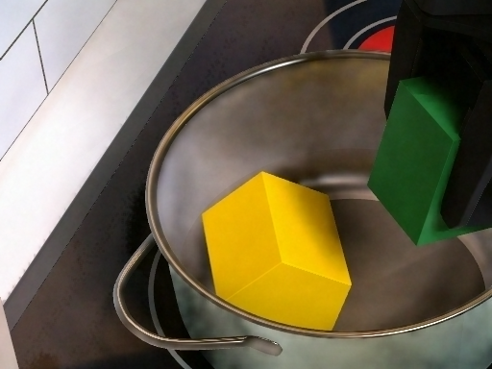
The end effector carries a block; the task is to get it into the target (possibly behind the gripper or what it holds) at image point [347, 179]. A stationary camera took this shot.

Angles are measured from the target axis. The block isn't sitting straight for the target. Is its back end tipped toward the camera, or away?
Away
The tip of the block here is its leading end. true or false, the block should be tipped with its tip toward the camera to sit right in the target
false
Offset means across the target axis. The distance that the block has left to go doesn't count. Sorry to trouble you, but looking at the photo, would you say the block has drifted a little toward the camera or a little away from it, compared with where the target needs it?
toward
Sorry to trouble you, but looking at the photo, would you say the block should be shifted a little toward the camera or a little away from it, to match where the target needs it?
away
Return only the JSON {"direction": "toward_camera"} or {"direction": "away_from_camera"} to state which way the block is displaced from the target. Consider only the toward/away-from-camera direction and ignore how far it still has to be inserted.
{"direction": "toward_camera"}
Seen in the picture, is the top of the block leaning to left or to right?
right
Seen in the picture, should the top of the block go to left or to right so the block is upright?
left
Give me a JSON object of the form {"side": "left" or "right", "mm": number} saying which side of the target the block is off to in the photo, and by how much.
{"side": "right", "mm": 28.5}
